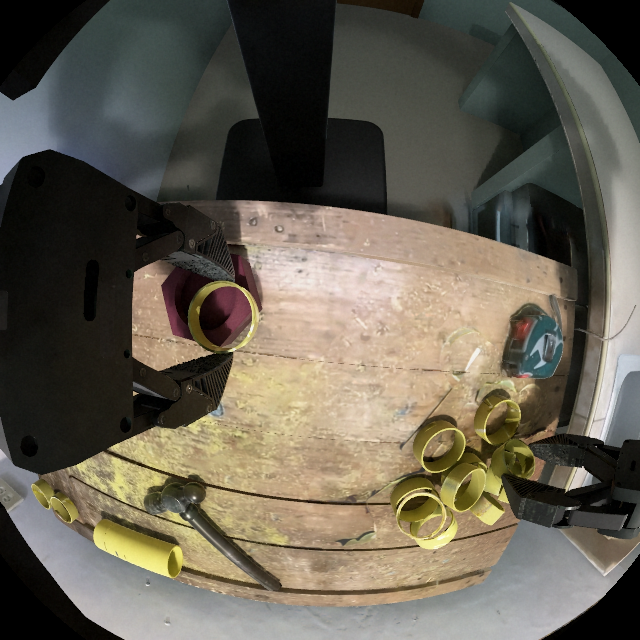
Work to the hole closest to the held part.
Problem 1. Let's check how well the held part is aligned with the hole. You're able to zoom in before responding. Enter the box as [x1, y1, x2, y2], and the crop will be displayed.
[100, 250, 320, 470]
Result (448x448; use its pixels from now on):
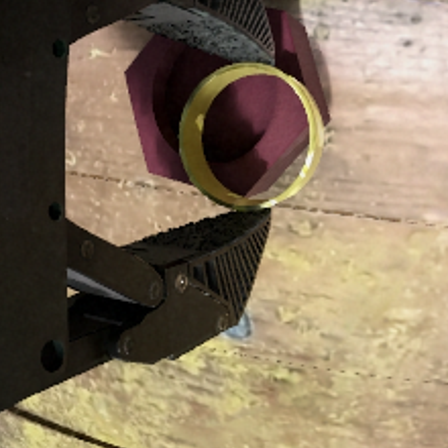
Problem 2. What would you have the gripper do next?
Swing the held part's rear end 3.2 degrees away from the camera, pivoting on its leading end. Shift the held part 15.1 mm up in the image and 23.5 mm away from the camera. Then guide it straight in.
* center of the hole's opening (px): (211, 93)
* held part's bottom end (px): (259, 136)
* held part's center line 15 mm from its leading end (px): (248, 136)
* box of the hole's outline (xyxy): [151, 22, 277, 165]
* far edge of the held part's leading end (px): (196, 130)
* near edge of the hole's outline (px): (278, 98)
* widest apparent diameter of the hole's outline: 143 px
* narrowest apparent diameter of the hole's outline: 124 px
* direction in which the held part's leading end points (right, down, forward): [-0.08, 0.00, 1.00]
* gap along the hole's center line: 4.5 mm
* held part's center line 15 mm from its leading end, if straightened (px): (246, 137)
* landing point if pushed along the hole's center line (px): (262, 136)
